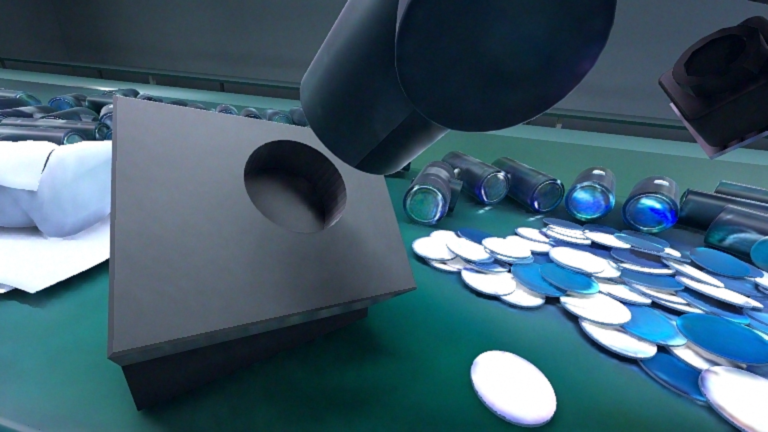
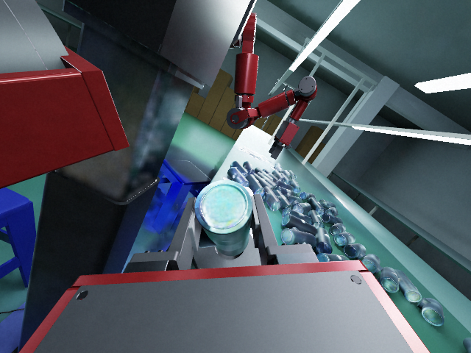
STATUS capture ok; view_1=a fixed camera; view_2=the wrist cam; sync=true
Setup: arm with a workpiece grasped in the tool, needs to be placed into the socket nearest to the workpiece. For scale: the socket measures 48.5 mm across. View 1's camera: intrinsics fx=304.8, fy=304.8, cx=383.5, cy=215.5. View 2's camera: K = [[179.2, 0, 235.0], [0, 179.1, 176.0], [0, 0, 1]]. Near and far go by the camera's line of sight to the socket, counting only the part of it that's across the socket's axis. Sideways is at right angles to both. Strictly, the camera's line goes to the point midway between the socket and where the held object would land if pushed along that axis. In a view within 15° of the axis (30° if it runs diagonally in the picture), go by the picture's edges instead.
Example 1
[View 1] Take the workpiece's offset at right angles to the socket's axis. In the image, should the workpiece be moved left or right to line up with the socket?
Left
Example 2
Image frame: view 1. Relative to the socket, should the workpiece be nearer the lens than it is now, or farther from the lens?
Nearer
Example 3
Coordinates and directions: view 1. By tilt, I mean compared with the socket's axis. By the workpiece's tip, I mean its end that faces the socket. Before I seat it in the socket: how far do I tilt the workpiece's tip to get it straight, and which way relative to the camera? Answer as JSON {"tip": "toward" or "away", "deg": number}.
{"tip": "away", "deg": 2}
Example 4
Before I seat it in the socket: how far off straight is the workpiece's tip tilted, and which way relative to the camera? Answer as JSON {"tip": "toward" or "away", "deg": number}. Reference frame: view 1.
{"tip": "toward", "deg": 2}
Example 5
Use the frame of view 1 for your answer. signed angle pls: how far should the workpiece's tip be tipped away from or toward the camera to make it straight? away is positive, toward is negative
+2°
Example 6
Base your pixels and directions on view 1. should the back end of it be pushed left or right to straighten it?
left
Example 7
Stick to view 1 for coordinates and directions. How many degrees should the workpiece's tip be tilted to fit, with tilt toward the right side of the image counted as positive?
3°
